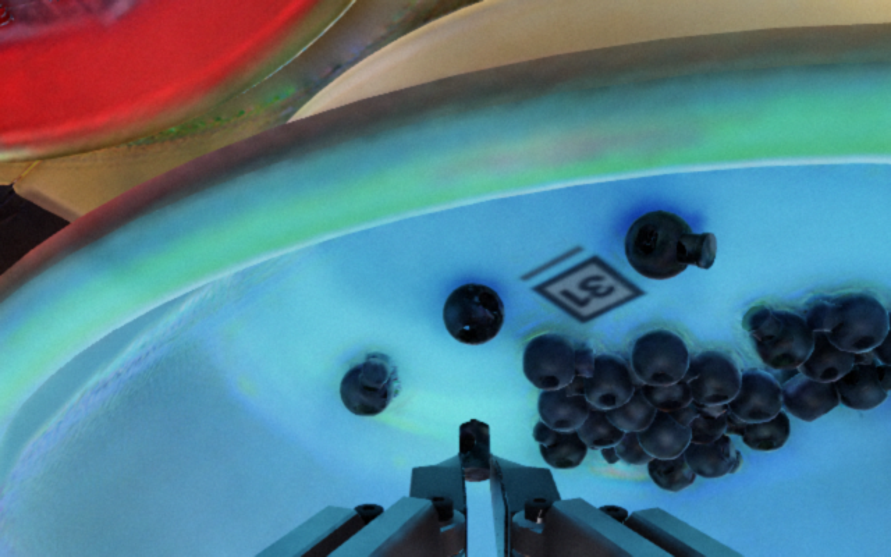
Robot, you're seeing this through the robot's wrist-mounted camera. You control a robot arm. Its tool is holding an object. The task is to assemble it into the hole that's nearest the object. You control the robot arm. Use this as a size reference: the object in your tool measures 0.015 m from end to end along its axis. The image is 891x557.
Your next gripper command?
It's lined up and straight, so guide it straight in.
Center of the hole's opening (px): [473, 334]
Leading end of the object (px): [474, 420]
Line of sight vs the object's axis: 62.8°
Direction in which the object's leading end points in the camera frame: [0.00, -0.80, 0.59]
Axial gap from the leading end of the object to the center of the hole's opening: 27.6 mm
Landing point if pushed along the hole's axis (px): [472, 334]
